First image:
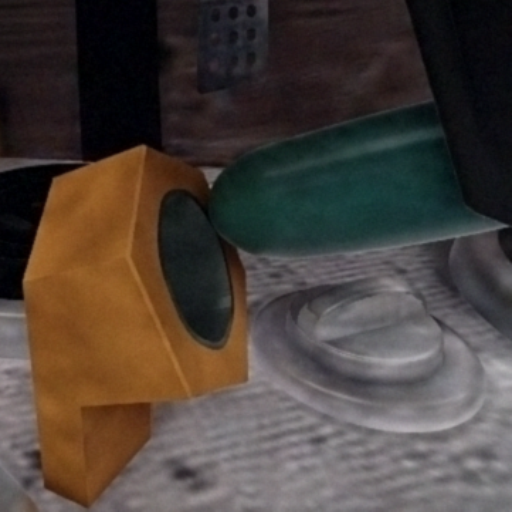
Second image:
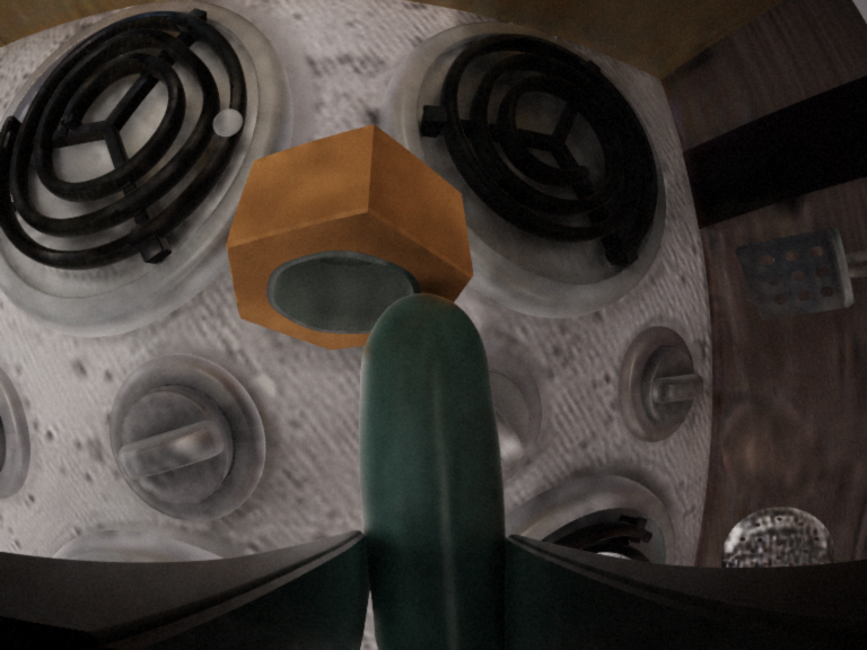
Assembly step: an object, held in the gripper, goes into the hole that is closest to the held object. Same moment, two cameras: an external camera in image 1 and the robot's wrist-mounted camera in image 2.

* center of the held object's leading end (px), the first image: (211, 214)
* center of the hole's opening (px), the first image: (198, 265)
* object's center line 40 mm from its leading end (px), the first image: (431, 167)
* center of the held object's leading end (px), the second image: (420, 298)
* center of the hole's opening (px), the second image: (343, 299)
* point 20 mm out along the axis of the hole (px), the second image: (339, 397)
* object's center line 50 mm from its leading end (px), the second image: (438, 570)
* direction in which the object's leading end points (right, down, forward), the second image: [-0.06, -0.91, 0.40]
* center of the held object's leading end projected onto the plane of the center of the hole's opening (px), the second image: (420, 295)
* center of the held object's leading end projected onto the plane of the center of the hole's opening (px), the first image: (208, 215)

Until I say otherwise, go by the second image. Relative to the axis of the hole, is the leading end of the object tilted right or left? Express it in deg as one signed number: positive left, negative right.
0.6

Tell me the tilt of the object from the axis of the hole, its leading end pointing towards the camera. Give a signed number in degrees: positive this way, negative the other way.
3.4

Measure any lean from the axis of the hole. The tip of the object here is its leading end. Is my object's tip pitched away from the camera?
No.

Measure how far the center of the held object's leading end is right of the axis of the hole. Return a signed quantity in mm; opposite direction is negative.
15.2

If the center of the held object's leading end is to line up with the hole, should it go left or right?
left

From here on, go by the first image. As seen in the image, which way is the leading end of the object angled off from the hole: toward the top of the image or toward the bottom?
top

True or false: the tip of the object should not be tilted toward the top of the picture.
True
